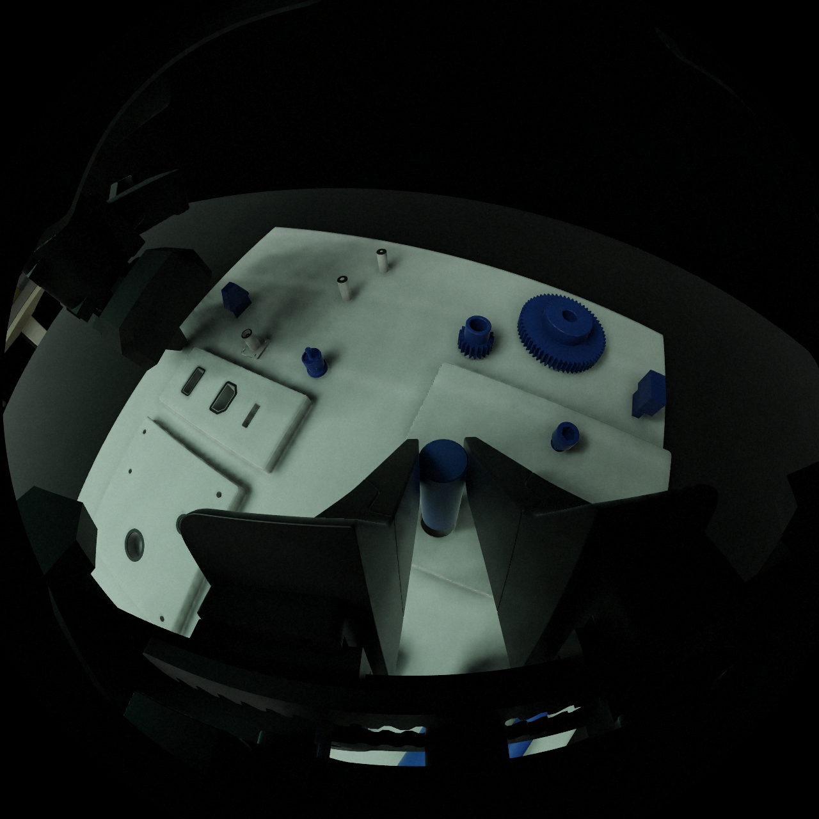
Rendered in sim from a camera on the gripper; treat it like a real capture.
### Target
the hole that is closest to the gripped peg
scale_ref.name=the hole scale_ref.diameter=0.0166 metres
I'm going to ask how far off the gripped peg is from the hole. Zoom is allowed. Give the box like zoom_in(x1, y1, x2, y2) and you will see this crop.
zoom_in(360, 450, 490, 580)
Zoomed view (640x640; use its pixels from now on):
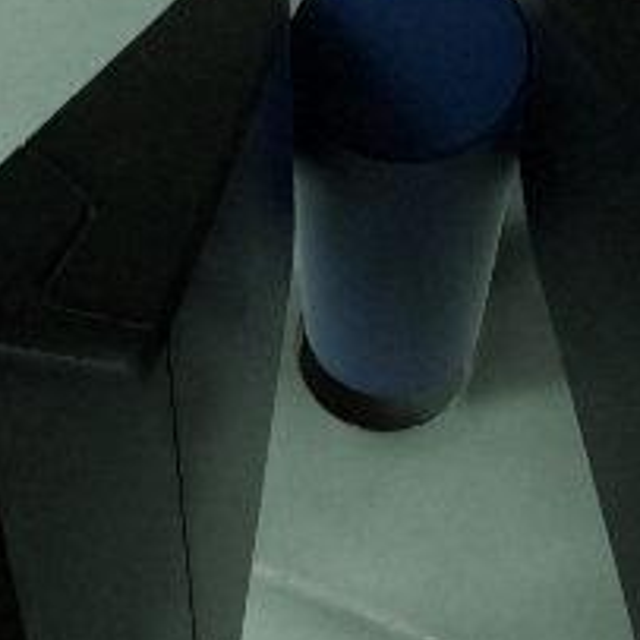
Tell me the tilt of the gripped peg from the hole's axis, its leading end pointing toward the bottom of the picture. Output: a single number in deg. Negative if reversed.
12
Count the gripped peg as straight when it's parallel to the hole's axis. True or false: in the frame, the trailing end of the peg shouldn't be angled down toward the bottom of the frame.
False
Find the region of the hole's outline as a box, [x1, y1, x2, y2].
[296, 255, 476, 430]
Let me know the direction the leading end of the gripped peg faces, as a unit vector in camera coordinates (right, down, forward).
[0.06, 0.62, 0.78]
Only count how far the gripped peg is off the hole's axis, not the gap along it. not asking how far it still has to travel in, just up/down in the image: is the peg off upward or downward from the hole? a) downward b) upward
b
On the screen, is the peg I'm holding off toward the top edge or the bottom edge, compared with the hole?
top
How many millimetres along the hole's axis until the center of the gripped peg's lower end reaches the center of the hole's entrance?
Can't tell exactly when looking along the axis: about 0 to 16 mm. A side view would settle it.
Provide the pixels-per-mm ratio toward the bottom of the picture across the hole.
10.4
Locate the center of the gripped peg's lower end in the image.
[392, 316]
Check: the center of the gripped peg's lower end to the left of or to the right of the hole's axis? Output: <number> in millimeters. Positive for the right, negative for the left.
0
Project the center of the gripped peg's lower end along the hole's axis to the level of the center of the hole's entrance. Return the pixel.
[389, 326]
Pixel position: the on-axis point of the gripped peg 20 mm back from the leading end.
[398, 229]
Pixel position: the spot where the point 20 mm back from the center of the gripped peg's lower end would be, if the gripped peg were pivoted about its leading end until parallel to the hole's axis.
[401, 281]
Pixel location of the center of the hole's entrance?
[386, 342]
